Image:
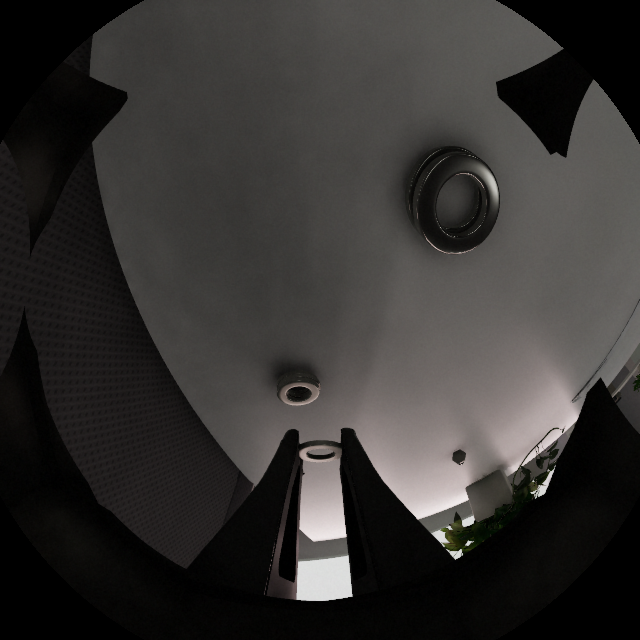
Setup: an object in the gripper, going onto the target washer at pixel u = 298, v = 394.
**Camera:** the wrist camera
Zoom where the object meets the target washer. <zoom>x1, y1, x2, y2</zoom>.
<zoom>240, 340, 370, 470</zoom>
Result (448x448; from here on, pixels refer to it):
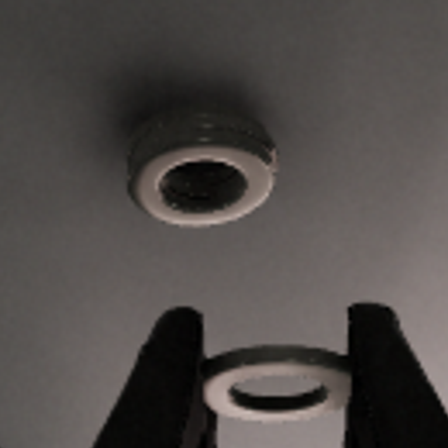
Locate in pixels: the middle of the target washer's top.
[201, 187]
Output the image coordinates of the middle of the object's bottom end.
[276, 379]
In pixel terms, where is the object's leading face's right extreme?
[362, 375]
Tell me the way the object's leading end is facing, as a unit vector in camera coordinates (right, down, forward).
[-0.02, -0.61, 0.79]
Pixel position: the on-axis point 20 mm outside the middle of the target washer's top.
[215, 321]
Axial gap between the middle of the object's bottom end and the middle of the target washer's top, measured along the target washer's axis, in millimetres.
27.5 mm
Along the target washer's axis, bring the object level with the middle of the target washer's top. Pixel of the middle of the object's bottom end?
[249, 191]
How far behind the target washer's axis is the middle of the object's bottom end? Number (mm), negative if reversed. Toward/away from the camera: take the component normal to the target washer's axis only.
2.1
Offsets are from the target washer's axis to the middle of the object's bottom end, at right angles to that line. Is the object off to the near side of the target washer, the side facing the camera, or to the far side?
far
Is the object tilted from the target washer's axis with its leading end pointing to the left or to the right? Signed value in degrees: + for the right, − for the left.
6
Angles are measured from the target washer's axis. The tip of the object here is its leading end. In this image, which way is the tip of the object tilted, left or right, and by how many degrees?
Right, 6 degrees
